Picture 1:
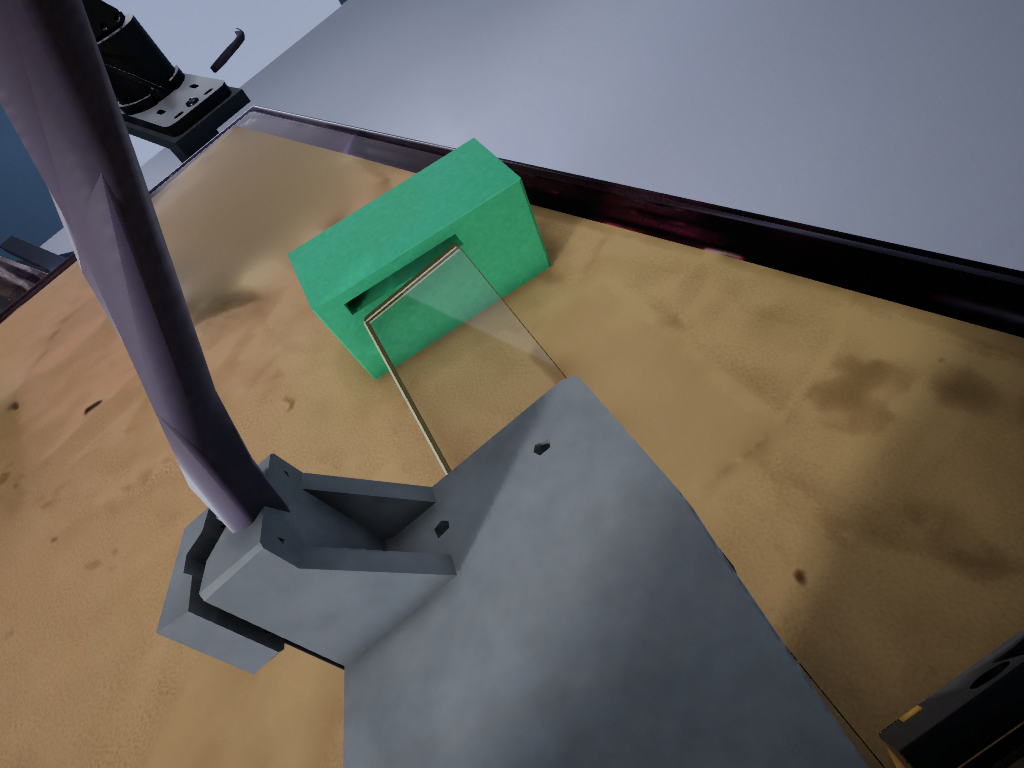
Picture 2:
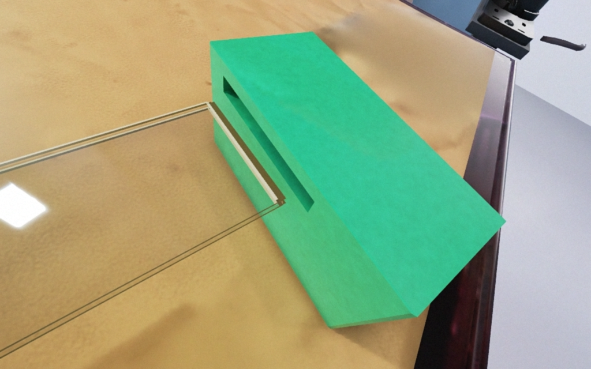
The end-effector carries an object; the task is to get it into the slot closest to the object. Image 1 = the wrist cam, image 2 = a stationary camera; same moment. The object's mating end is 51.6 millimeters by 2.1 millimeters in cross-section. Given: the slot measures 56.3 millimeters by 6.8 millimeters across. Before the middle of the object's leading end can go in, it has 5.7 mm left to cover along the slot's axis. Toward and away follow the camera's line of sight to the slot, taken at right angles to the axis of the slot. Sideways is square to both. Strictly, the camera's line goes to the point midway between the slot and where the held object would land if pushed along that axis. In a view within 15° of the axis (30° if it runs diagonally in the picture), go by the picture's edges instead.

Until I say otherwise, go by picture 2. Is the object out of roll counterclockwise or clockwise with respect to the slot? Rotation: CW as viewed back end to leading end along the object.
Counterclockwise

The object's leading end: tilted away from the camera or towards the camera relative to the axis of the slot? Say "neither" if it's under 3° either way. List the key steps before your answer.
If it were straight, the object would be seen about 69° from end-on
It's seen about 74° from end-on
Its back end leans 74 - 69 = 5° away from the camera, so its leading end points towards the camera
Final answer: Towards

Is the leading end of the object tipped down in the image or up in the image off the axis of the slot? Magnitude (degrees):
4° up
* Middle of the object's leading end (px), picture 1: (409, 281)
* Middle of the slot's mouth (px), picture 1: (404, 273)
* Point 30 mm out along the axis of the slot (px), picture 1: (431, 313)
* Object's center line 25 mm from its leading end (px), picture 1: (434, 318)
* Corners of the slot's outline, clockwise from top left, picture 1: (343, 304), (457, 232), (463, 244), (352, 315)
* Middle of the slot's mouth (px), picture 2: (261, 138)
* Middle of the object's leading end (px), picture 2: (246, 143)
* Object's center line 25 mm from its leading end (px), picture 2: (164, 175)
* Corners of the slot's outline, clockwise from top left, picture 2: (223, 75), (314, 202), (307, 212), (223, 91)
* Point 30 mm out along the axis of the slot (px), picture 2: (164, 169)
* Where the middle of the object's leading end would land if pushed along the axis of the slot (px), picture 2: (261, 138)
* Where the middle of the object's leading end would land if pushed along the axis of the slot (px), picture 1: (404, 274)
